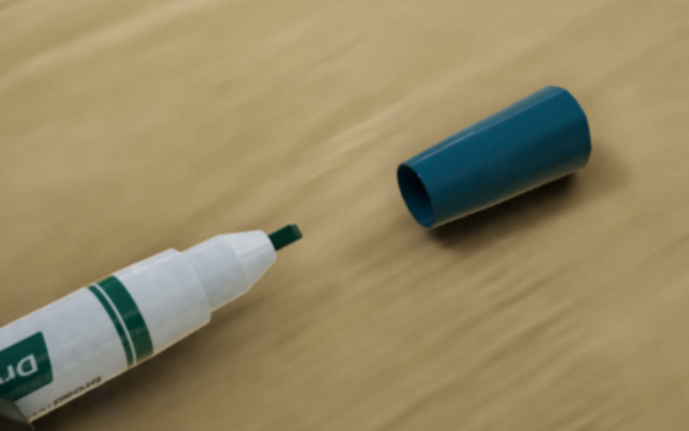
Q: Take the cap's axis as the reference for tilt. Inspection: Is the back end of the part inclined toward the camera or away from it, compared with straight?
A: The back end is inclined 3° away from the camera.
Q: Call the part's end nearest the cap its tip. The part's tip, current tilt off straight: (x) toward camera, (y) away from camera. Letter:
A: x
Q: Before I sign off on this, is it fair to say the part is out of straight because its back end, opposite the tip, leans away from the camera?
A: Yes
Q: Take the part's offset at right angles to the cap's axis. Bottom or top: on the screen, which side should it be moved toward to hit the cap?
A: bottom
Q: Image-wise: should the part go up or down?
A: Down
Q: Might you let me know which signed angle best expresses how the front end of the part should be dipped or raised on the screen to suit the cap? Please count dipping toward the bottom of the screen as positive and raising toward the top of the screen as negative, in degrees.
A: +2°
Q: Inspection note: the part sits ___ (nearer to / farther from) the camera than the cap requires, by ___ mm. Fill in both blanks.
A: Nearer to, 2.9 mm
